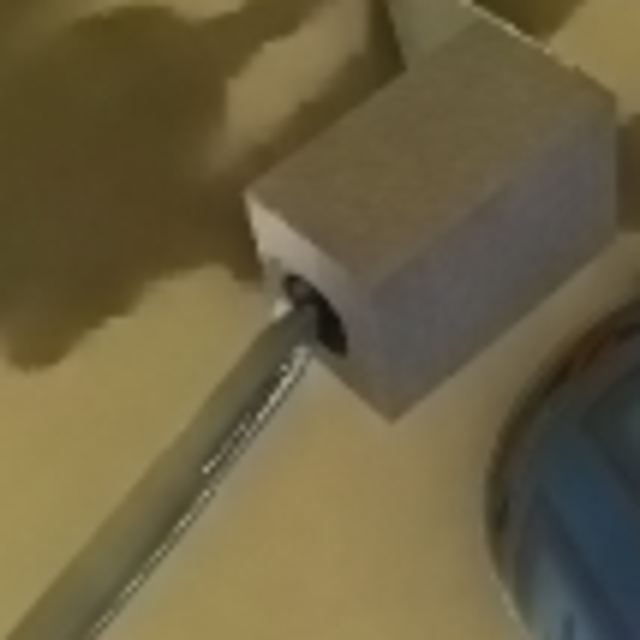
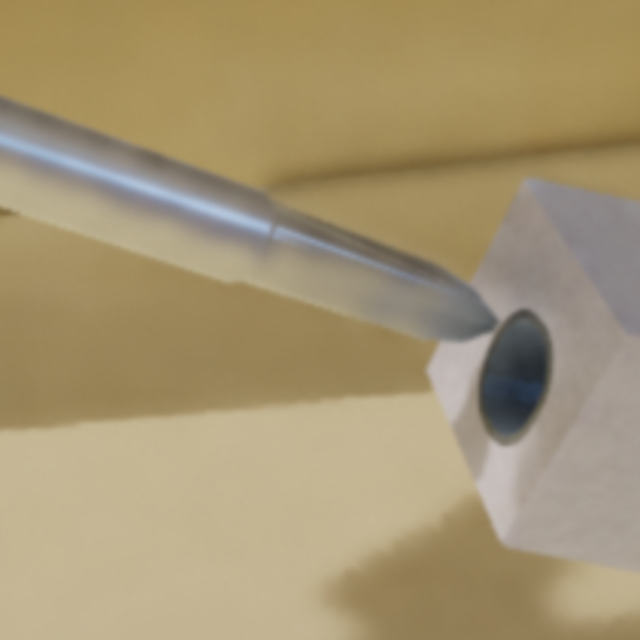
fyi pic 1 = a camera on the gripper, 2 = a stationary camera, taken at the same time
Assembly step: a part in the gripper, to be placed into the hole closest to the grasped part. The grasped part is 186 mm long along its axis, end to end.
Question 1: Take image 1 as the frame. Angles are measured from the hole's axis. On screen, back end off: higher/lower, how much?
Lower, 14°

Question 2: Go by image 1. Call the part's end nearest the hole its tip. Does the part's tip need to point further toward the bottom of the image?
Yes

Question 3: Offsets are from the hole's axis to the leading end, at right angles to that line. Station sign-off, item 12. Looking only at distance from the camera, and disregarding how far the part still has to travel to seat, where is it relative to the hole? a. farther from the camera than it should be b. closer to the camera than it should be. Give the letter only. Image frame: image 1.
b
